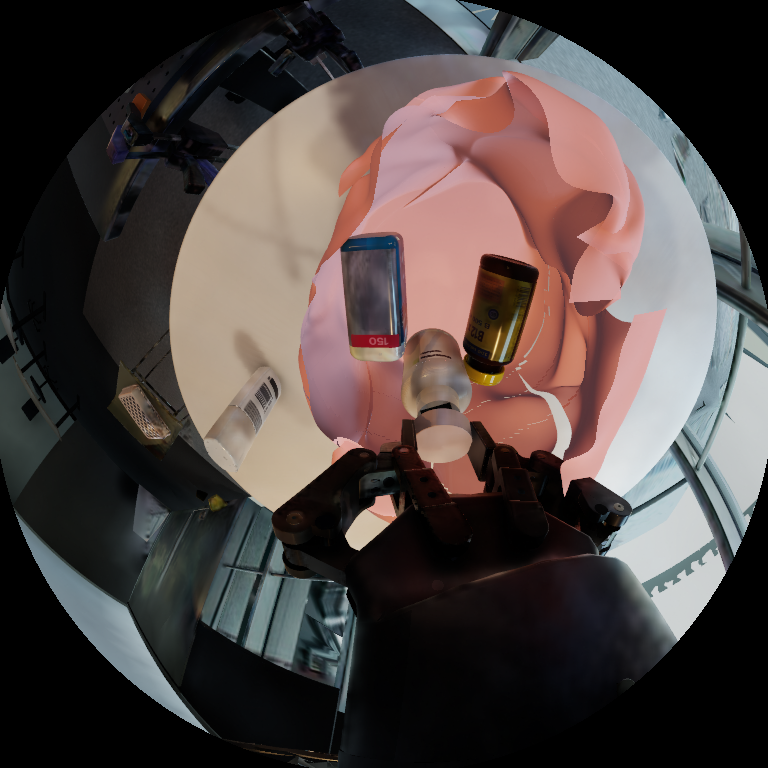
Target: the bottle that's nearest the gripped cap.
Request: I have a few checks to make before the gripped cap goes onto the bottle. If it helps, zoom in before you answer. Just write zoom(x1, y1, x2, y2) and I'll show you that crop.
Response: zoom(400, 370, 500, 470)
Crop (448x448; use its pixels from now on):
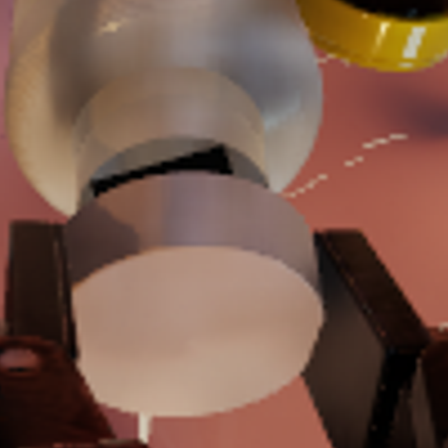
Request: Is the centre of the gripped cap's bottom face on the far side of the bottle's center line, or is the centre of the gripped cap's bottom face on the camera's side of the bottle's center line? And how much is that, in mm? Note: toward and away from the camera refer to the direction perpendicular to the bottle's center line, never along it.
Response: camera's side, 2 mm
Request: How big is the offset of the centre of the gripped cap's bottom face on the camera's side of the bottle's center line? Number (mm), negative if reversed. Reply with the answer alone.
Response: 2
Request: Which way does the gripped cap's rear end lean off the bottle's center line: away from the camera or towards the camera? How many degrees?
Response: away, 4.2 degrees
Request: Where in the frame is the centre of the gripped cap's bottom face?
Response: [181, 268]
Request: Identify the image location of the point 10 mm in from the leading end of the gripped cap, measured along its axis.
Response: [185, 322]
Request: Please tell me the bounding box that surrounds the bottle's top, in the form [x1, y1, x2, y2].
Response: [75, 136, 273, 283]
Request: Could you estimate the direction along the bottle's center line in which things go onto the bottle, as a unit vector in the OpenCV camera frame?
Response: [0.09, -0.57, 0.82]
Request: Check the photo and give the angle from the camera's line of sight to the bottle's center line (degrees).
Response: 42.3 degrees
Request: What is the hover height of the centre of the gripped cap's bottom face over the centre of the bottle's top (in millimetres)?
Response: 14 mm
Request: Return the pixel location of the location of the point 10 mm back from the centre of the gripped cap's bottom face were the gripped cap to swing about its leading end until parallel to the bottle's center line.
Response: [186, 318]
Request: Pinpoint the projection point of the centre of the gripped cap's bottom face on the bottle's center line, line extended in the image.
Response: [181, 277]
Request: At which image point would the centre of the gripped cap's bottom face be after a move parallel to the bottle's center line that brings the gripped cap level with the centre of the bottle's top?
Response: [175, 204]
